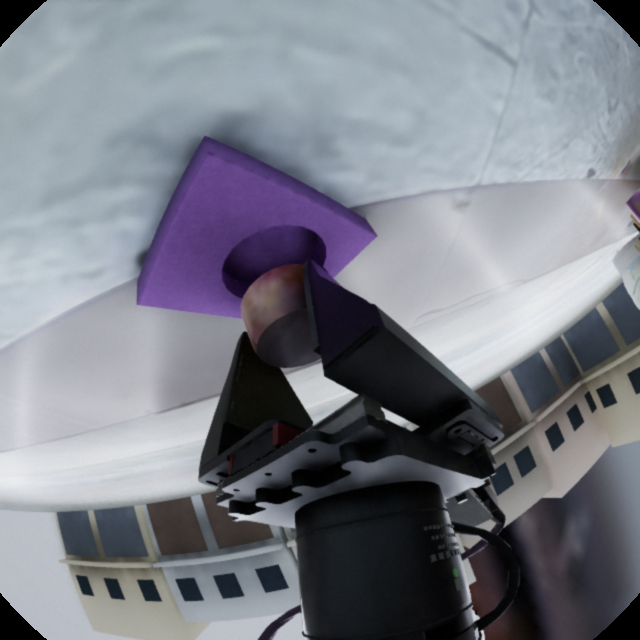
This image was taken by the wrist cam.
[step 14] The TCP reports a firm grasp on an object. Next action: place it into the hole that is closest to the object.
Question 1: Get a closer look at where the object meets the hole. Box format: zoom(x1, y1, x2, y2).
zoom(160, 170, 370, 380)
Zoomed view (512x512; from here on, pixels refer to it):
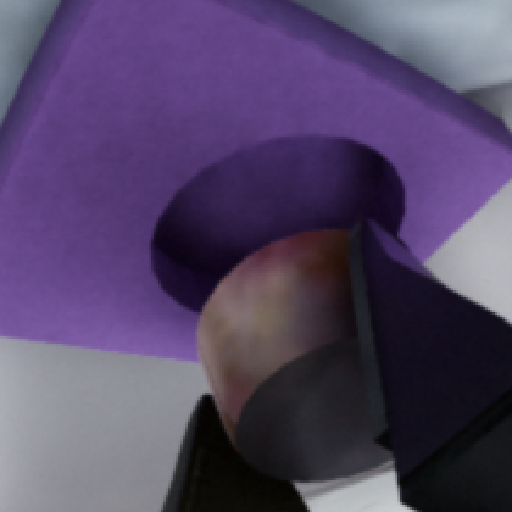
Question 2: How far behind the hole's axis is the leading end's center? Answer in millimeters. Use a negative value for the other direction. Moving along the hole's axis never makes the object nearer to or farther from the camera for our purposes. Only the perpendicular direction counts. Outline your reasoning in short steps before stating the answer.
Leading end at (312, 318), hole at (281, 237)
Gap along the axis ≈ 9.6 mm
Pushed straight in, it lands at (300, 287)
Its miss has a component of 53.0 px away from the viewer
Scale that way ≈ 2.65 px/mm
Offset = 53.0 / 2.65 = 20.0 mm
=> 20.0
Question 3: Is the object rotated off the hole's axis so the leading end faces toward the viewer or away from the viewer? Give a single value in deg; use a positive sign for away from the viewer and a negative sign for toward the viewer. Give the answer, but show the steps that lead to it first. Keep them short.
Leading end at (312, 318)
30 mm back along its center line: (348, 416)
If it were straight, that would be at (353, 428)
The difference has a component of 10.4 px toward the viewer
At about 1.94 px/mm, that's 10.4 / 1.94 = 5.4 mm
Its tail end leans asin(5.4 / 30) = 10° that way, so its leading end points away from the viewer
=> 10
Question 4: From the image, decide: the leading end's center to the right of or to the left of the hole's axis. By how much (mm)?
0.2 mm right
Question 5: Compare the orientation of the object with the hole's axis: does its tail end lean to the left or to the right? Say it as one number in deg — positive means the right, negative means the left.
0
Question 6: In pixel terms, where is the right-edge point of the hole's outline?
(405, 194)
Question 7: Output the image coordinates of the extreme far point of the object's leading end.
(336, 384)
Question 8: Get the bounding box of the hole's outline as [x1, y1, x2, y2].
[150, 133, 405, 319]
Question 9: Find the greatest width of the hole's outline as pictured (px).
266
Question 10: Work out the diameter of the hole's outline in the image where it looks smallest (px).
172
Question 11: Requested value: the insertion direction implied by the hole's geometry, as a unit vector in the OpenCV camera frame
[-0.35, -0.82, 0.46]
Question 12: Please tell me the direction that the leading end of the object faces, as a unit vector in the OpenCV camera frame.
[-0.32, -0.72, 0.61]
